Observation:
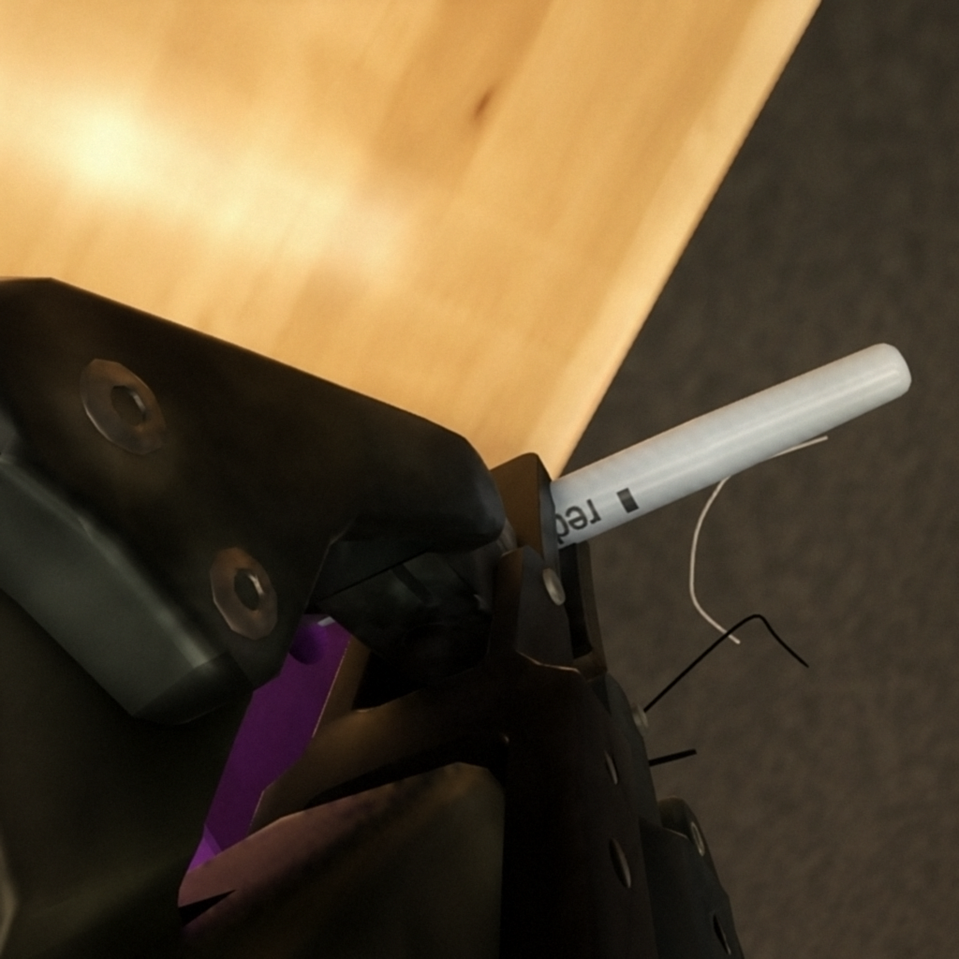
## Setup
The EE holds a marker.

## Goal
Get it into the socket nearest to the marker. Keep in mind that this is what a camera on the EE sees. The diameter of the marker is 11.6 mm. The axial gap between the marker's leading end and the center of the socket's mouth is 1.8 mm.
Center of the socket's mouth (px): (302, 629)
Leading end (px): (317, 621)
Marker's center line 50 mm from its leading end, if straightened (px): (541, 518)
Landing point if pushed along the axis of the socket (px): (310, 624)

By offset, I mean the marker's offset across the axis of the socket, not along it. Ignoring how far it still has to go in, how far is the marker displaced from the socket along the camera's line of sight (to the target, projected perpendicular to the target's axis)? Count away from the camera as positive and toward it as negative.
+2.8 mm

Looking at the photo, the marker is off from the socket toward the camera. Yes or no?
No

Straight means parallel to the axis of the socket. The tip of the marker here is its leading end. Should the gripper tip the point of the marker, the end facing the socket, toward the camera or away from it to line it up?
Away from it

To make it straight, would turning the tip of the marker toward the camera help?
No

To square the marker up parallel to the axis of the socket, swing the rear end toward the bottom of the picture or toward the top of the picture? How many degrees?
Up, 1°
